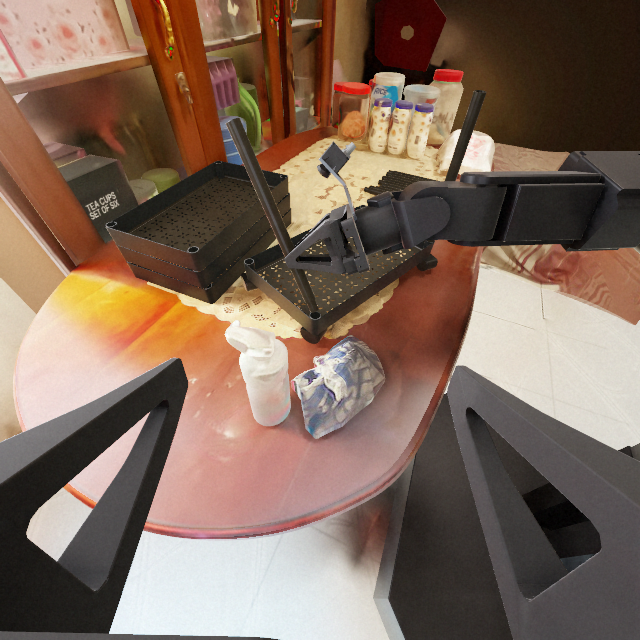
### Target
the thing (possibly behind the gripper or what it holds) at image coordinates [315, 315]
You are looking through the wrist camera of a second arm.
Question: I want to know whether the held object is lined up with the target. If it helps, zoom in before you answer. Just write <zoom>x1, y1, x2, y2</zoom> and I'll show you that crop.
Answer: <zoom>260, 260, 360, 360</zoom>
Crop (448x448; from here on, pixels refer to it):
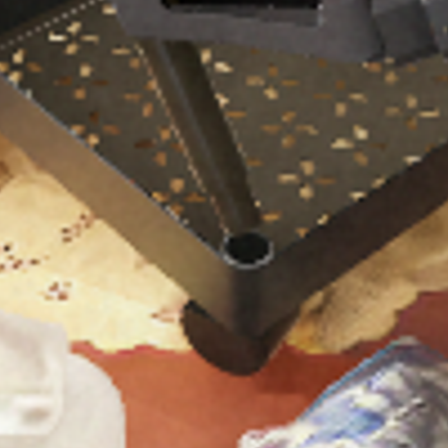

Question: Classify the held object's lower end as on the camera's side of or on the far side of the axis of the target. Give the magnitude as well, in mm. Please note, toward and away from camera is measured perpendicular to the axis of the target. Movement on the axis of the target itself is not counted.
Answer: far side, 7.0 mm

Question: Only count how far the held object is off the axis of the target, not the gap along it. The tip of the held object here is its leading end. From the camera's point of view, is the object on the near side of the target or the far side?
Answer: The far side.

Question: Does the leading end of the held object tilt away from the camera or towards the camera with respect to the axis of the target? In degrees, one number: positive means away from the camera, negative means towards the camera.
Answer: -19.1

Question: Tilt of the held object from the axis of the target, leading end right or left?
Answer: right
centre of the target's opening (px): (247, 248)
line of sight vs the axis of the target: 43.0°
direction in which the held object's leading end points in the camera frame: [0.35, 0.82, 0.45]
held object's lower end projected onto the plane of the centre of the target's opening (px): (244, 232)
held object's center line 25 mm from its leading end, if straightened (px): (245, 169)
